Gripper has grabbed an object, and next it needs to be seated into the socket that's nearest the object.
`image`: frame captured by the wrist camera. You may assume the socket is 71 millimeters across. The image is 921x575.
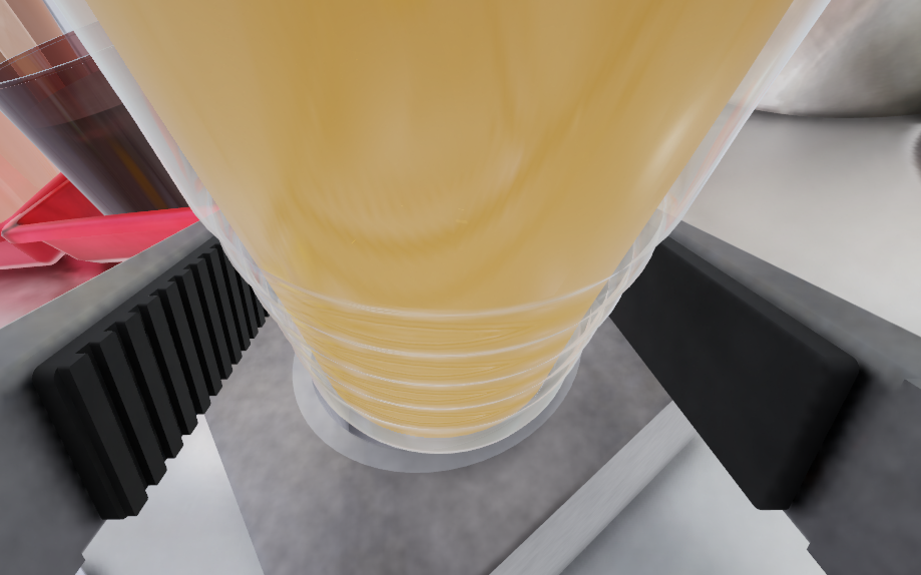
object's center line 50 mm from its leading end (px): [438, 164]

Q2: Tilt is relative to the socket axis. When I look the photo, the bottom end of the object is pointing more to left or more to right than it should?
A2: left

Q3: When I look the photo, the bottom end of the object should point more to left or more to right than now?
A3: right
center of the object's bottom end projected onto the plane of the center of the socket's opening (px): [443, 353]
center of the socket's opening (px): [431, 332]
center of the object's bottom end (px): [437, 332]
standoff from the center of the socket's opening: 8.8 mm

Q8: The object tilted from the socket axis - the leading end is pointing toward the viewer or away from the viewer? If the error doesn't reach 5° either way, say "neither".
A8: away

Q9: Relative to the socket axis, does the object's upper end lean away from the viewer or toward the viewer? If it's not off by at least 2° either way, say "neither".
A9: toward
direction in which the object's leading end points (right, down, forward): [0.00, 0.62, 0.78]

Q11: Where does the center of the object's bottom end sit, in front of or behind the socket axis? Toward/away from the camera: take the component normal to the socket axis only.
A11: in front

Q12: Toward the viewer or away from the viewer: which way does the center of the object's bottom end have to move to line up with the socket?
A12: away
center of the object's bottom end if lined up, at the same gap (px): [425, 311]
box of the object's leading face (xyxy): [313, 245, 562, 455]
